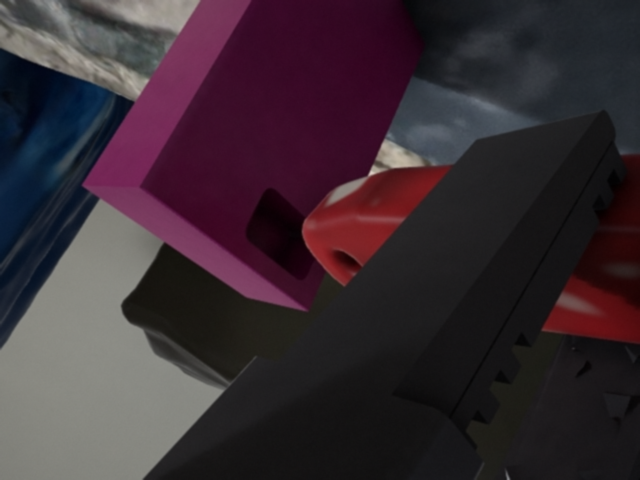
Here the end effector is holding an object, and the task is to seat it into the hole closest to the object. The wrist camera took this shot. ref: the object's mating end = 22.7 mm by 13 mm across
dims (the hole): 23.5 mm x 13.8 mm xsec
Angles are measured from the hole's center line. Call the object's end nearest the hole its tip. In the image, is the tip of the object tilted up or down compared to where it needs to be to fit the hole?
down
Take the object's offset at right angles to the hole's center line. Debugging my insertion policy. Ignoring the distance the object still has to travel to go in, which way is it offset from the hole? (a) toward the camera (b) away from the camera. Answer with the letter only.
a
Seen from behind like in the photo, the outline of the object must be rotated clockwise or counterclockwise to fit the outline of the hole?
counterclockwise
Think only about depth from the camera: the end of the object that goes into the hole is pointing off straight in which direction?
Away from the camera
